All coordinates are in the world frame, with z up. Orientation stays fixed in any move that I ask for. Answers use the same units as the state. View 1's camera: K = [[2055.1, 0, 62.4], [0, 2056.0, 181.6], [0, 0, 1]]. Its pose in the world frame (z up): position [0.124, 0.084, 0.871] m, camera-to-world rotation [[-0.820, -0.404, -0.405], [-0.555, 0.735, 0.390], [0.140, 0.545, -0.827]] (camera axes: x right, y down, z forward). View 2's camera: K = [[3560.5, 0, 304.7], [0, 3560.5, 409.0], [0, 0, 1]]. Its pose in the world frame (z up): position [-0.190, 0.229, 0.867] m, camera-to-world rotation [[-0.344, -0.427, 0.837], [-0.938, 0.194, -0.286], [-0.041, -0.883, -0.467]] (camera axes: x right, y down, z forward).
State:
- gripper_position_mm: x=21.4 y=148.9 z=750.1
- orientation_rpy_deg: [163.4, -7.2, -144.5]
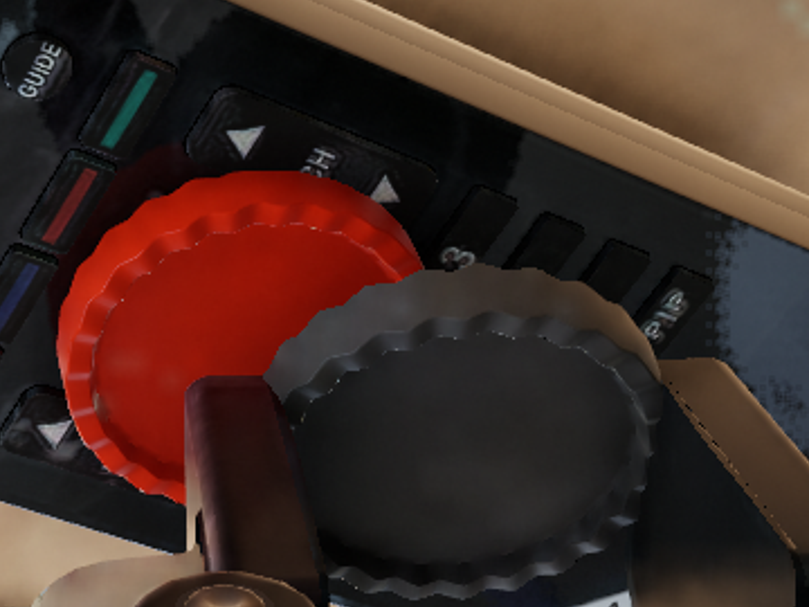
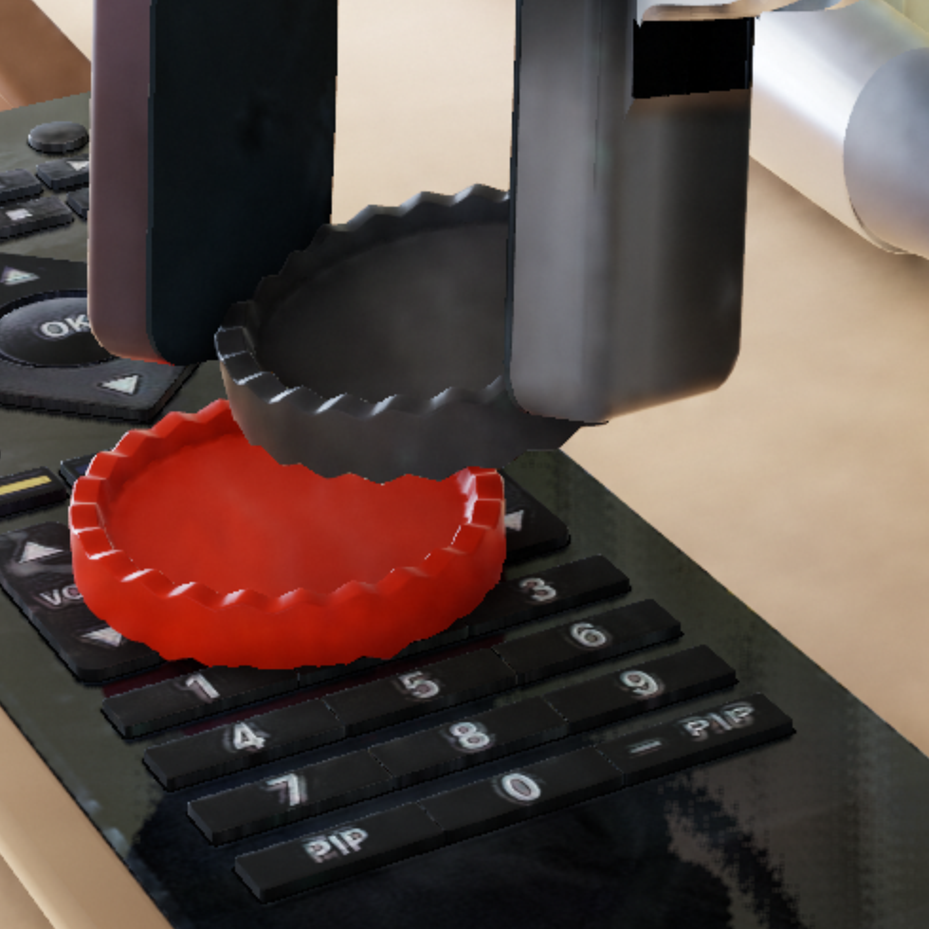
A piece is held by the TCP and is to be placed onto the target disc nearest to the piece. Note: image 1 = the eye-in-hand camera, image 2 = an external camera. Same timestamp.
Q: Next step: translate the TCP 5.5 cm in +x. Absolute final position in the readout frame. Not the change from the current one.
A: x=76.4 y=148.9 z=750.1
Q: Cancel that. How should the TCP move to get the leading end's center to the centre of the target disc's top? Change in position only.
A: x=8.6 y=10.5 z=-12.4
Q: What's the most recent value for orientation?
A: [163.4, -7.2, -144.5]
